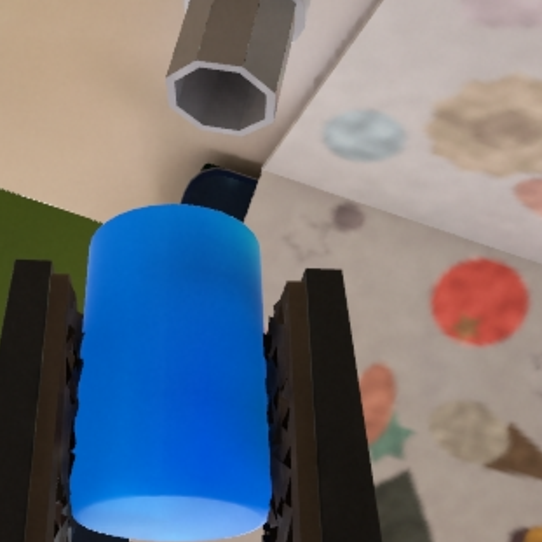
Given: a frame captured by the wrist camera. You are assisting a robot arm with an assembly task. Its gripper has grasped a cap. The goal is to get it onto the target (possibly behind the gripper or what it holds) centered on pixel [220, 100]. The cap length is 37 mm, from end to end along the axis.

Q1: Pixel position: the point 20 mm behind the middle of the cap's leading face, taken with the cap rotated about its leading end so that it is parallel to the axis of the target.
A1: (138, 384)
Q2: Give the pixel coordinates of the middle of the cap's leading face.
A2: (174, 251)
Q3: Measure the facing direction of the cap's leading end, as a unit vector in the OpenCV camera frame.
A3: [0.02, -0.85, 0.53]
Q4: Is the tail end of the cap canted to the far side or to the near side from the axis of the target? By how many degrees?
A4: near side, 6°
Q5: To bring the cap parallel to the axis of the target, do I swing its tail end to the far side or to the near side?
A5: far side
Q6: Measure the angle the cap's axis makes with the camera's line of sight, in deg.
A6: 59°
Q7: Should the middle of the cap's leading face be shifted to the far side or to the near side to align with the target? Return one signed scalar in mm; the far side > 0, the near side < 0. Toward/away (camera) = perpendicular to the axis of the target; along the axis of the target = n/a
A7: 3.1
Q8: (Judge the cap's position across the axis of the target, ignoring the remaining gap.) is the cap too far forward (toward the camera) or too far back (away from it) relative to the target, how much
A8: too far forward, 3.1 mm
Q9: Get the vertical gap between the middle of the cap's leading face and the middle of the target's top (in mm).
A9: 29.9 mm
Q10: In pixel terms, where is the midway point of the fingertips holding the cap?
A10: (175, 316)
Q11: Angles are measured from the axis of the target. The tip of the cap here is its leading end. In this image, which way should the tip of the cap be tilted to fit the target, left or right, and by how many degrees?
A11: Right, 12 degrees
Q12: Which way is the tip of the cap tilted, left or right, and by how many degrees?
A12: Left, 12 degrees
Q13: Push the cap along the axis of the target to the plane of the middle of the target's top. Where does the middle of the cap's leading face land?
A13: (219, 87)
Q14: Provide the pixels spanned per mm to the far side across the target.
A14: 3.8
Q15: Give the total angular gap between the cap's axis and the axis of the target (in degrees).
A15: 13°
